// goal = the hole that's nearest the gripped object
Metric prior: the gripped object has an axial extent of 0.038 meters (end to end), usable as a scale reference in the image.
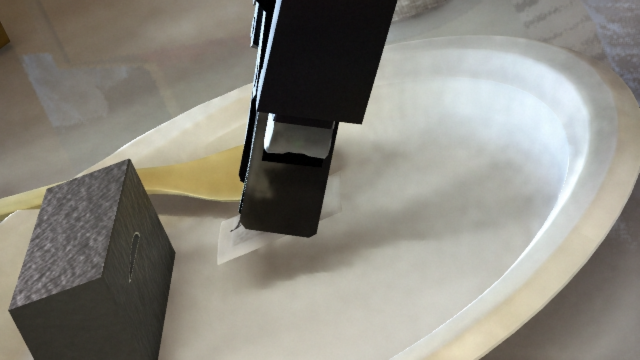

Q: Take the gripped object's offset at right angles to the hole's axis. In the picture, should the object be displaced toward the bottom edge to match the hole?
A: No
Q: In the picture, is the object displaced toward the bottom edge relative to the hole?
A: Yes
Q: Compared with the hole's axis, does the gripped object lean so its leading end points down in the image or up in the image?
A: Down
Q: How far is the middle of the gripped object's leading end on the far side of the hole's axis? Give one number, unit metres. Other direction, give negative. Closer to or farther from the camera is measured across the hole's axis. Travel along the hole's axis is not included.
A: +0.004
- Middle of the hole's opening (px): (132, 253)
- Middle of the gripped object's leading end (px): (219, 241)
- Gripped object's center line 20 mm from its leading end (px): (282, 213)
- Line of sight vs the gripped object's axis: 76°
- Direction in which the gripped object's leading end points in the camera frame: [-0.90, 0.39, 0.19]
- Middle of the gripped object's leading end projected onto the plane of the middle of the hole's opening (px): (142, 269)
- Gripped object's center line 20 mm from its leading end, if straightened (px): (285, 217)
